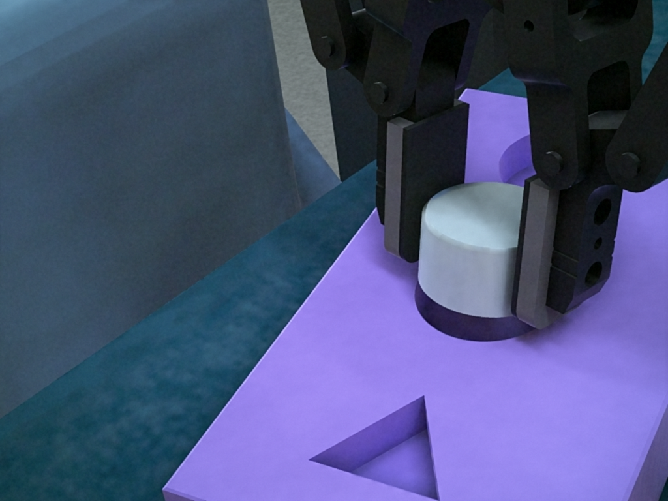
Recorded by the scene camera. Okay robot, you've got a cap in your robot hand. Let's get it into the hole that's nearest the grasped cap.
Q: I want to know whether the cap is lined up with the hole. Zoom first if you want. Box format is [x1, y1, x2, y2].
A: [408, 150, 668, 410]
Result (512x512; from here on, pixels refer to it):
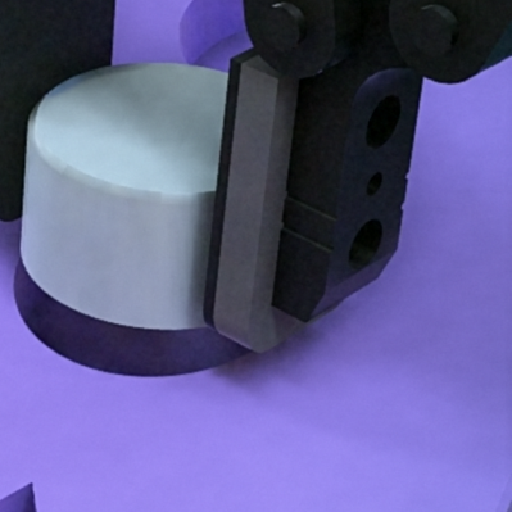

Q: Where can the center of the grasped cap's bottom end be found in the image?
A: (155, 252)

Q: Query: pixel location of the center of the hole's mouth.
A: (157, 276)

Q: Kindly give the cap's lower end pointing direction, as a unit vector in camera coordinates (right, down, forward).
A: [-0.02, 0.86, 0.51]

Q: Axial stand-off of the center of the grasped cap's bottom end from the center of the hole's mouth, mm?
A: 3.8 mm

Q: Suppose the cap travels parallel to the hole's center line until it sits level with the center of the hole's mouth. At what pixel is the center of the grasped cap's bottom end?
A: (156, 276)

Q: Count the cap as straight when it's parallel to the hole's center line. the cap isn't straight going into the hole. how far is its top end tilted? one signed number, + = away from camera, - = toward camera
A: +8°

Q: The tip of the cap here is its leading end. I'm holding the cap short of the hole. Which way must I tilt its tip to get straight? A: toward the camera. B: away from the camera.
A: B

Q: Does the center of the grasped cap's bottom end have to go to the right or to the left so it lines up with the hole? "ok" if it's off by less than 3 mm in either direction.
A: ok

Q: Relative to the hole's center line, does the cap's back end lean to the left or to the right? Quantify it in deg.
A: 7° right
